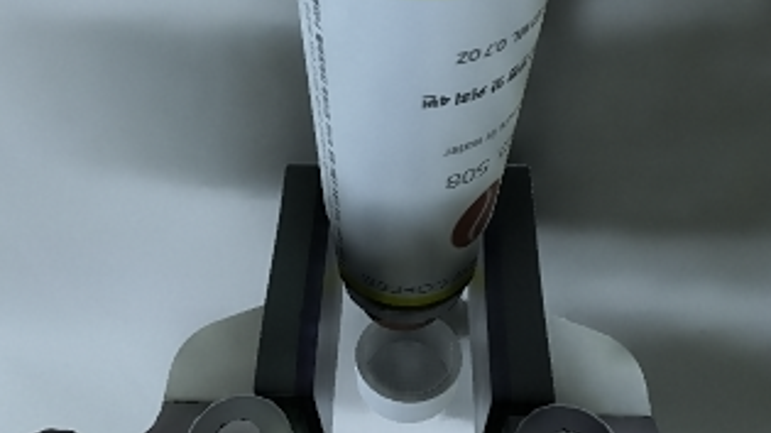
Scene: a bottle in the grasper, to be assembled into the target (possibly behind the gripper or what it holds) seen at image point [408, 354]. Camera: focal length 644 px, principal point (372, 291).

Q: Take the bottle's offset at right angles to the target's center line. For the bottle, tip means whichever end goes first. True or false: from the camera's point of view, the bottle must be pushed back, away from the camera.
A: False

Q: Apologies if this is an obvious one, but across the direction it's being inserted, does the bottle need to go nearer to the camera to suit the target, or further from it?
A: nearer

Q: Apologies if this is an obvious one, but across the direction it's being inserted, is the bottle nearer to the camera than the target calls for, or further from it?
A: further

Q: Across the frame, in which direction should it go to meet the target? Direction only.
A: right

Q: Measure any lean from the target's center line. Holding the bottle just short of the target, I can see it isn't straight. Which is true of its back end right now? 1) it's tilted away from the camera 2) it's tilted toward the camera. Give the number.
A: 2
